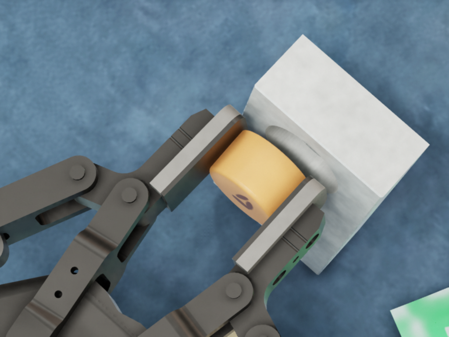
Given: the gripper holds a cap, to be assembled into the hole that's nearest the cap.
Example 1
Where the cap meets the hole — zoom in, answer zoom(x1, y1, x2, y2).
zoom(210, 50, 370, 210)
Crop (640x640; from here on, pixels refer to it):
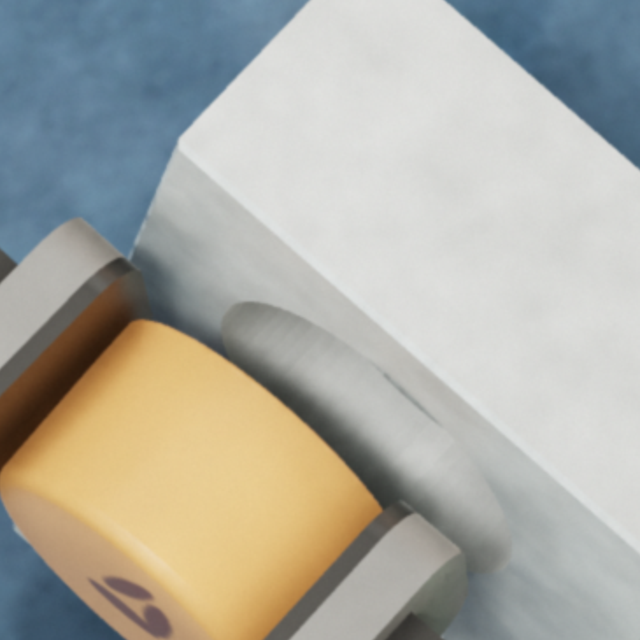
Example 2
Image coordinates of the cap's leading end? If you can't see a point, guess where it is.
x=265, y=442
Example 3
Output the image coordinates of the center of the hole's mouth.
x=365, y=438
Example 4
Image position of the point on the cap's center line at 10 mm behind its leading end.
x=187, y=530
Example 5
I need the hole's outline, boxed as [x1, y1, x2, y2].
[221, 302, 512, 573]
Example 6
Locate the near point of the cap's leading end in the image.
x=293, y=411
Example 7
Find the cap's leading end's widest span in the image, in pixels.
364
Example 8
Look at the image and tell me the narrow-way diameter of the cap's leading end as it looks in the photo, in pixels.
82
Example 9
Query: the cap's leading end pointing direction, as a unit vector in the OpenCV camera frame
[0.65, -0.73, 0.20]
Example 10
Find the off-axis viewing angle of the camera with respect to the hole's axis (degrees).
71
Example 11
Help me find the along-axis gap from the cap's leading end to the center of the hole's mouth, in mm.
6
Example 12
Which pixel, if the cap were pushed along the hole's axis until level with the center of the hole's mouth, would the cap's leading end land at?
x=315, y=389
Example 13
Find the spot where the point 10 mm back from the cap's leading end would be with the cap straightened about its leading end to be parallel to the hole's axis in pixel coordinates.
x=187, y=526
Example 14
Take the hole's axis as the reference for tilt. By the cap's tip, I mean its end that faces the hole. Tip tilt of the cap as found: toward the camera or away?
As found, the tip is tilted 5° toward the camera.
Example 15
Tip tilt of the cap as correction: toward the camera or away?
As correction, the tip should be tilted 5° away from the camera.
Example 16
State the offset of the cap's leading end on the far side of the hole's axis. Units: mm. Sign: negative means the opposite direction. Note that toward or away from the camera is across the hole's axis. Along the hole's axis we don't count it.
0
